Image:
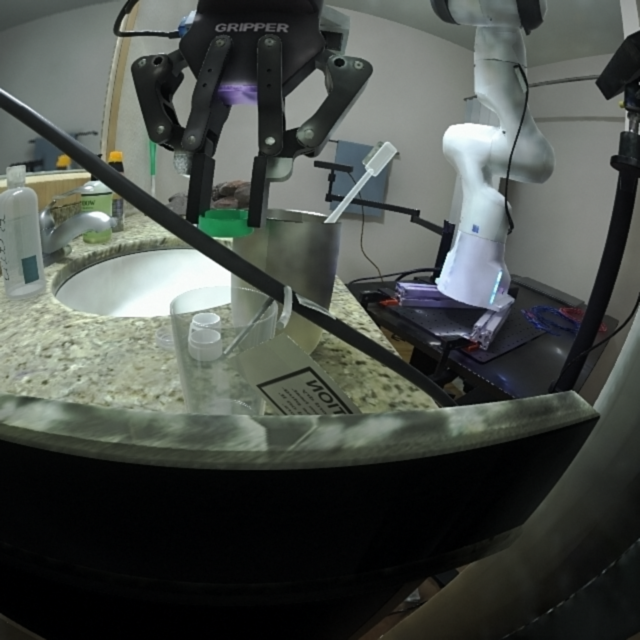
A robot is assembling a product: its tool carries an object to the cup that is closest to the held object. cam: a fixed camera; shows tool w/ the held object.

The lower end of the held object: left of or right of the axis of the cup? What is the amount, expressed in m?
0.000 m
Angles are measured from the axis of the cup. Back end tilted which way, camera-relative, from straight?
Toward the camera.
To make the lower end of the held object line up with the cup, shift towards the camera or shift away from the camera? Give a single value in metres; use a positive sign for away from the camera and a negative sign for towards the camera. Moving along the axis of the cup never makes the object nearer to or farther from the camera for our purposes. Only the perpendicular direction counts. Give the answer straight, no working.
-0.031
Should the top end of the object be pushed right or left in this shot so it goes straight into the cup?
Right.
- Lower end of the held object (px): (226, 231)
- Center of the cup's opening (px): (223, 303)
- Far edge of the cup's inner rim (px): (224, 286)
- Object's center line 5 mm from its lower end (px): (226, 222)
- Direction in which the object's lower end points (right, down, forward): [-0.12, 0.87, 0.48]
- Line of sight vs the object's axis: 76 deg
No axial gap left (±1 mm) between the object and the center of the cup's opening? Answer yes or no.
No
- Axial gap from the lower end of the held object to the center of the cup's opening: 0.030 m
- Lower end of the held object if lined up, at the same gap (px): (226, 242)
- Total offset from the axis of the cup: 0.031 m
